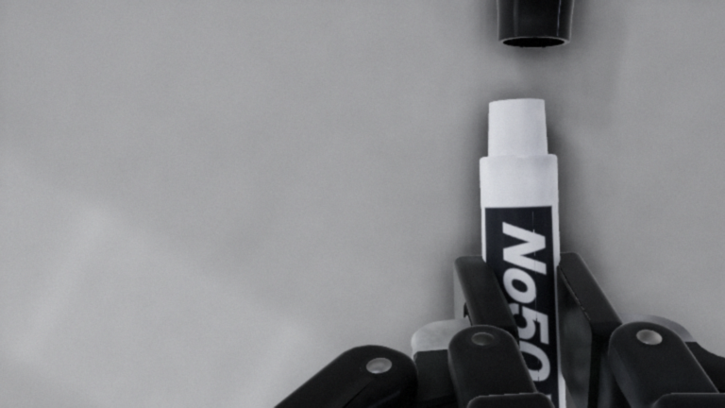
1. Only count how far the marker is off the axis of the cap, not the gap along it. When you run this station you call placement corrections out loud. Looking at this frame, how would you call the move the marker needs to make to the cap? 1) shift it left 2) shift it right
2
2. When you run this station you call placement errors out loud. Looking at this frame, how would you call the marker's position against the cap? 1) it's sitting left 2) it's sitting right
1
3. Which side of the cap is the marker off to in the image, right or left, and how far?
Left, 3 mm
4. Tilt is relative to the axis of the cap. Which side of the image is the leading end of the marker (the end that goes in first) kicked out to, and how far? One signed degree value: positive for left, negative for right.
4°
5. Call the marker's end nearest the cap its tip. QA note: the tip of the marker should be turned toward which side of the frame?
Right
